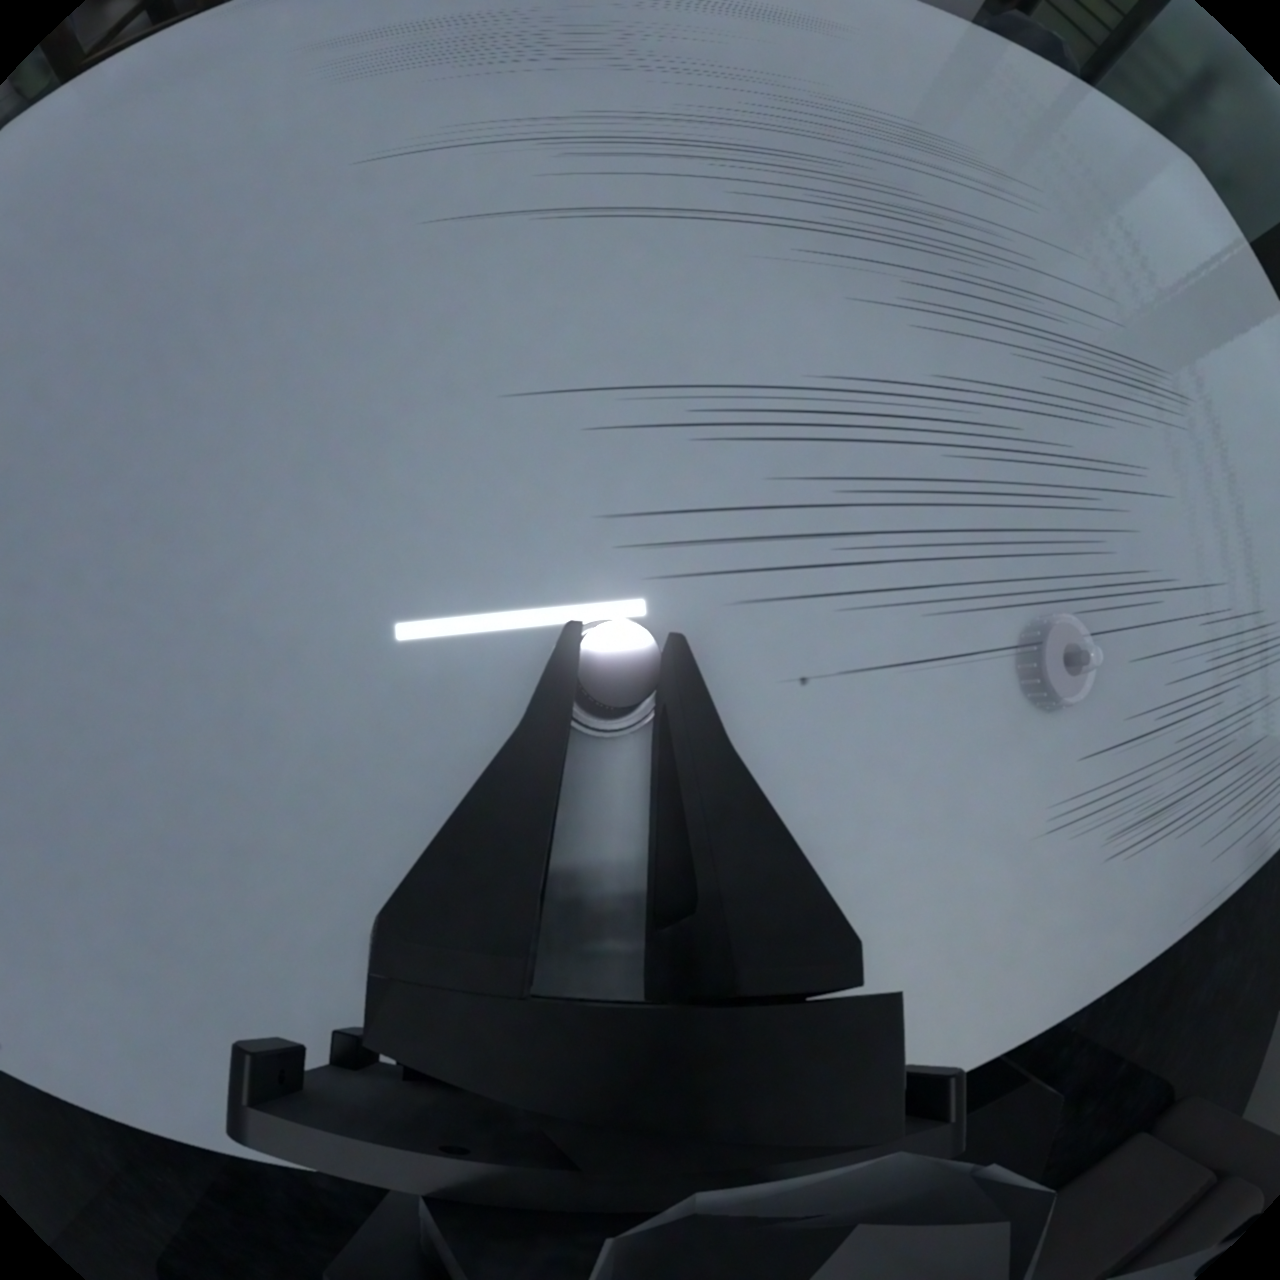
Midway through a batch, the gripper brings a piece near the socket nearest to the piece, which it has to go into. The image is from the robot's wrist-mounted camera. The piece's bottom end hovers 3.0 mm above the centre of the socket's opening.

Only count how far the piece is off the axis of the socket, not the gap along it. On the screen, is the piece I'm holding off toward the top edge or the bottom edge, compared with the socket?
top

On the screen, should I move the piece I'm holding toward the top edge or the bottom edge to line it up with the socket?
bottom

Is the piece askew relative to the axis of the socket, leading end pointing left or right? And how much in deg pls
0°
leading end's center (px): (618, 665)
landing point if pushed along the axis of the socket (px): (617, 666)
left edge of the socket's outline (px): (560, 674)

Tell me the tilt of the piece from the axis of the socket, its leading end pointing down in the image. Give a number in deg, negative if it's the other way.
1
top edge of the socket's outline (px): (609, 626)
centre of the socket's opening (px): (609, 674)
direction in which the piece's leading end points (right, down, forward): [-0.13, 0.12, 0.98]
